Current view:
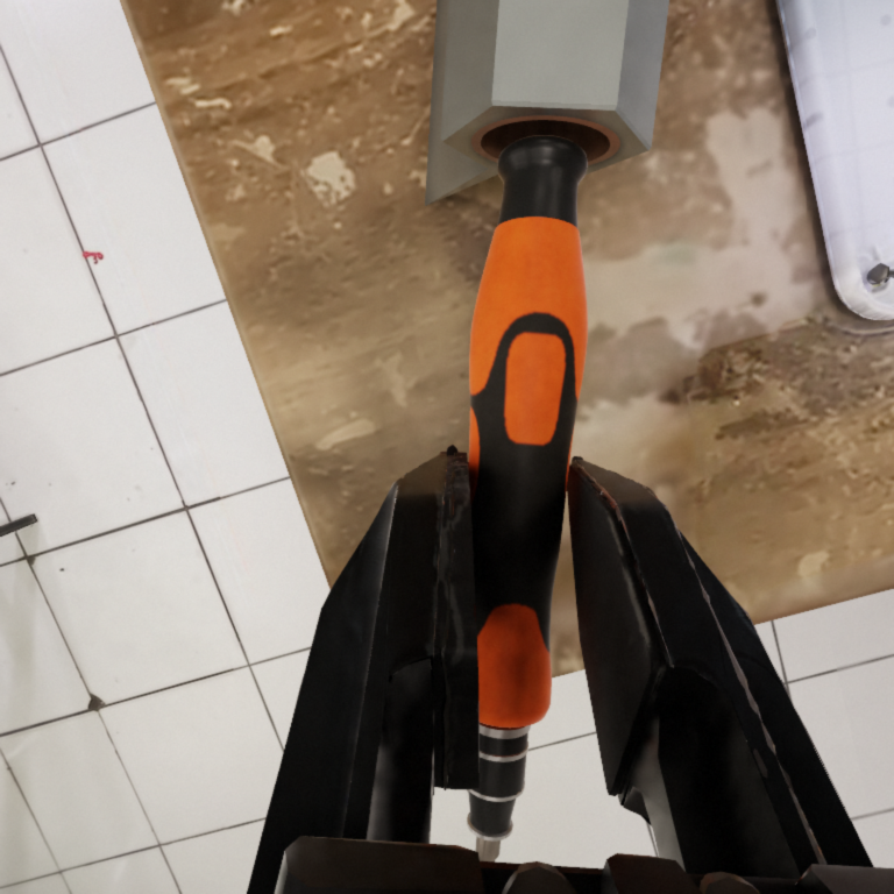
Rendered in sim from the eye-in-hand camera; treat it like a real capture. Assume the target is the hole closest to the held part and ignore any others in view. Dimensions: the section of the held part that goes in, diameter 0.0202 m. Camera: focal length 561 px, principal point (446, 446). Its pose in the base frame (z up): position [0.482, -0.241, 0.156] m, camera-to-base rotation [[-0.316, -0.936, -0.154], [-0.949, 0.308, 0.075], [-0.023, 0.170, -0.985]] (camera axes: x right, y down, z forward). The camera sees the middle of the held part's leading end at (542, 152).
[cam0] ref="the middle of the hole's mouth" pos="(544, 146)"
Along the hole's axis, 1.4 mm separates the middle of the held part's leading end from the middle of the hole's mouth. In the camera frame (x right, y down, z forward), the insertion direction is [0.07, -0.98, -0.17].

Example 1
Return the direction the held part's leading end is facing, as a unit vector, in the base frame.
[0.91, -0.38, -0.16]
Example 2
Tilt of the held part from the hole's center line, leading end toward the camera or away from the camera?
Away
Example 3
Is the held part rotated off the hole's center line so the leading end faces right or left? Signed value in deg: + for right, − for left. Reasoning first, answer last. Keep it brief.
Leading end at (542, 152)
50 mm back along its center line: (520, 435)
If it were straight, that would be at (517, 432)
The difference has a component of 3.7 px right
At about 5.47 px/mm, that's 3.7 / 5.47 = 0.7 mm
Its rear end leans asin(0.7 / 50) = 1° that way, so its leading end points left
Answer: -1
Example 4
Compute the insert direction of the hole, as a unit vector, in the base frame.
[0.92, -0.38, 0.00]
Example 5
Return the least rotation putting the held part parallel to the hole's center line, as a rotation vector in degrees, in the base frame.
[-4, -9, 0]
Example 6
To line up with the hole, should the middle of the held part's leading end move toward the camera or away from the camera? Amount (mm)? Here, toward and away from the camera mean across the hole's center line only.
0.8 mm away
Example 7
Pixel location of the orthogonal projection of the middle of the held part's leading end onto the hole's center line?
(543, 154)
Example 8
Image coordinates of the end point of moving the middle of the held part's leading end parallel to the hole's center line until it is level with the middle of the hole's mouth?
(543, 144)
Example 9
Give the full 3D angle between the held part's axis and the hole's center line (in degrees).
9
